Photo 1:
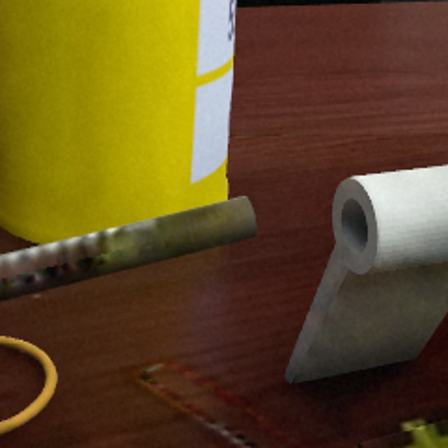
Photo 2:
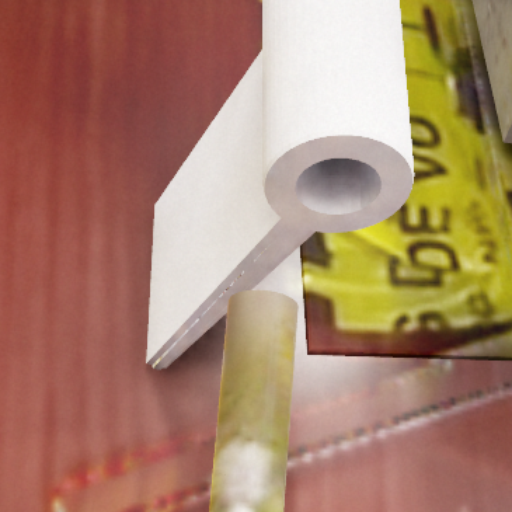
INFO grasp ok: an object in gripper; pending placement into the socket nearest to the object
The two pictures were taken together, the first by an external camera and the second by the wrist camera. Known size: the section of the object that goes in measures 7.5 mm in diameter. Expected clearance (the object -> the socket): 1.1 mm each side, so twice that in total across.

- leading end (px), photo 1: (249, 216)
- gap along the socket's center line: 15.8 mm
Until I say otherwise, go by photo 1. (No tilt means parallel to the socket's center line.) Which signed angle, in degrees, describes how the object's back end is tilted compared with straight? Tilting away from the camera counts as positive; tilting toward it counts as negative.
+7.3°
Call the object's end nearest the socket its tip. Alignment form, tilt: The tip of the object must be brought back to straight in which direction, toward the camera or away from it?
The tip must be brought back 7.3° away from the camera.
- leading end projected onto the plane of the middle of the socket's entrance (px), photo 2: (262, 182)
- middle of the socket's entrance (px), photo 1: (354, 226)
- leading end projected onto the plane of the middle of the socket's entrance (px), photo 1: (332, 205)
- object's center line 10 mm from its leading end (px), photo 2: (256, 395)
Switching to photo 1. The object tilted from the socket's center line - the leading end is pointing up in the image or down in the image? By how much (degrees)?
6.4° up
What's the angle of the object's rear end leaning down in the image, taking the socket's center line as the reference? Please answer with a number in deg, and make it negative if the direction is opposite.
6.4
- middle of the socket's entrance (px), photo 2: (338, 187)
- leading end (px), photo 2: (263, 304)
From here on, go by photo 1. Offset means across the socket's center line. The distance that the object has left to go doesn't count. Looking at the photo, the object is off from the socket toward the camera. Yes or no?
No
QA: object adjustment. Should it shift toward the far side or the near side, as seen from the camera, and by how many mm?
Near side, 7.5 mm
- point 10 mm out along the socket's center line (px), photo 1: (301, 233)
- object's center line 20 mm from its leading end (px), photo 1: (136, 245)
